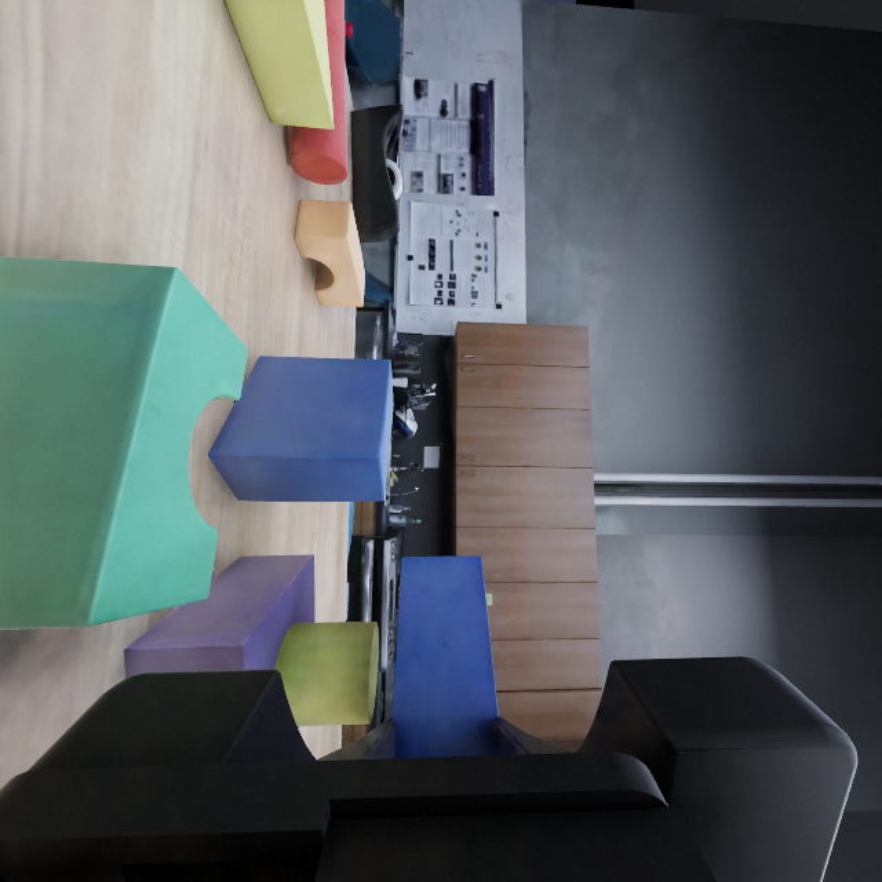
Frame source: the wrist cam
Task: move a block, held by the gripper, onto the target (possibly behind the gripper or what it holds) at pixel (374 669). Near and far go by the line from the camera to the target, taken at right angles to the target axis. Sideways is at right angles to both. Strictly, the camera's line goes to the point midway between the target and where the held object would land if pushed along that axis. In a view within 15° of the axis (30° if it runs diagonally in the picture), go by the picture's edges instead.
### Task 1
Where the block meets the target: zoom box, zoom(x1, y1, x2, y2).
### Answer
zoom(320, 510, 660, 850)
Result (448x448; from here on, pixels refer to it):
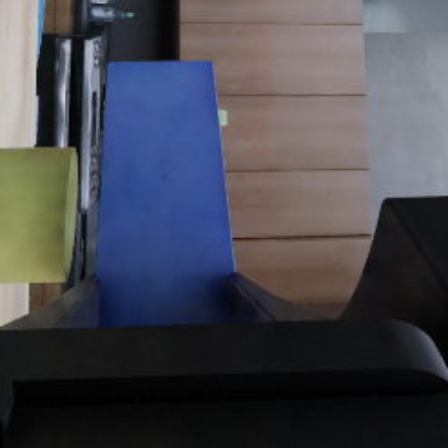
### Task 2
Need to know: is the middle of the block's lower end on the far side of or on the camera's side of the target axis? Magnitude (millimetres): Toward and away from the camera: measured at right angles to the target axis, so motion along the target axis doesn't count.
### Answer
Unclear from this view: probably between 12 mm to the camera's side and 14 mm to the far side. I'd look again from closer, or from another side.
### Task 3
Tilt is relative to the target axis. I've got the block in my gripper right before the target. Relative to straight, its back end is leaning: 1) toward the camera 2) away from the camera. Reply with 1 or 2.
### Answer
1
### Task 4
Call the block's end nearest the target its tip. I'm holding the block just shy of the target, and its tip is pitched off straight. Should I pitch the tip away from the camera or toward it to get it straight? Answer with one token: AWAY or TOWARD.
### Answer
TOWARD
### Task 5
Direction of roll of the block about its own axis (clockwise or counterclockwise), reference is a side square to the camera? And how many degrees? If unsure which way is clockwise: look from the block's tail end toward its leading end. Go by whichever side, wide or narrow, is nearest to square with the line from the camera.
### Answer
11° clockwise
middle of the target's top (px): (72, 209)
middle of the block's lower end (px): (110, 214)
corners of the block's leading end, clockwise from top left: (106, 58), (120, 136), (113, 365), (88, 367)
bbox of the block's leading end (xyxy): [88, 58, 120, 367]
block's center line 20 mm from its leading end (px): (168, 212)
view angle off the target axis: 84°
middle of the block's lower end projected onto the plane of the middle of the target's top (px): (73, 214)
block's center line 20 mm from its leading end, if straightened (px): (168, 212)
